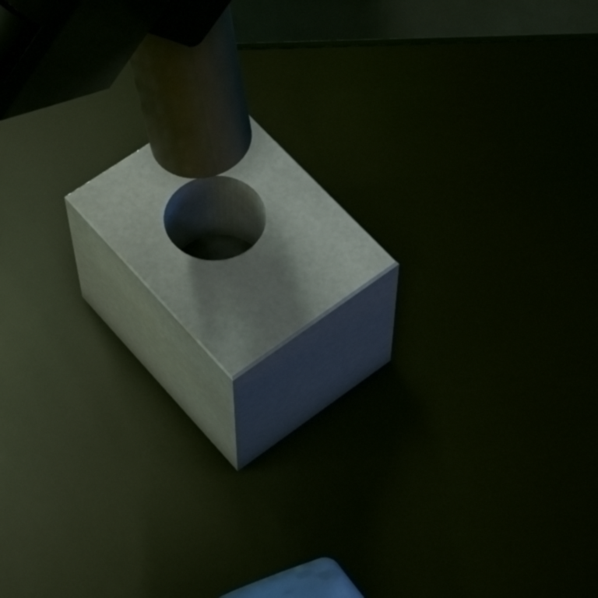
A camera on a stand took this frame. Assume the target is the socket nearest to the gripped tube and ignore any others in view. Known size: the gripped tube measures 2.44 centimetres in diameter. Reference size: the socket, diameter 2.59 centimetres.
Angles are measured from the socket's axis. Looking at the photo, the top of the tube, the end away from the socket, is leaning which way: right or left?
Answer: left

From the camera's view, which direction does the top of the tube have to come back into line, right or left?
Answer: Right

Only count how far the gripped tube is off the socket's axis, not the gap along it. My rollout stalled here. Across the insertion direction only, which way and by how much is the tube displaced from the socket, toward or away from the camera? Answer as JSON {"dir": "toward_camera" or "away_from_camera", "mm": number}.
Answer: {"dir": "away_from_camera", "mm": 2}

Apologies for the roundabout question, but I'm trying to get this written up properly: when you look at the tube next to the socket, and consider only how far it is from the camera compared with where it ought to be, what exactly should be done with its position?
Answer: Move it closer to the camera

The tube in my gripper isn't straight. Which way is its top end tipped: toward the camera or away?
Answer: Away from the camera.

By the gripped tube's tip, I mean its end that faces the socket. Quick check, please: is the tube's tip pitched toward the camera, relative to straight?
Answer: Yes

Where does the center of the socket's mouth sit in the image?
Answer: (215, 217)

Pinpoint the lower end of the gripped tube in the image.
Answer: (201, 139)

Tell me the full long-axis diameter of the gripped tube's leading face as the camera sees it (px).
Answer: 102 px

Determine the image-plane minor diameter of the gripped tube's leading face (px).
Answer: 77 px

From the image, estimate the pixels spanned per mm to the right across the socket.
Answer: 4.0

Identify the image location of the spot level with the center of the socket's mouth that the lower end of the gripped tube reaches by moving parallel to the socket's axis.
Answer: (206, 211)

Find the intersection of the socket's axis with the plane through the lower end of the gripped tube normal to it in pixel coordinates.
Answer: (210, 145)

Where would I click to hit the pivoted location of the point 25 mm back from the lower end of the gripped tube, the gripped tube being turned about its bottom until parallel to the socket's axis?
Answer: (196, 73)
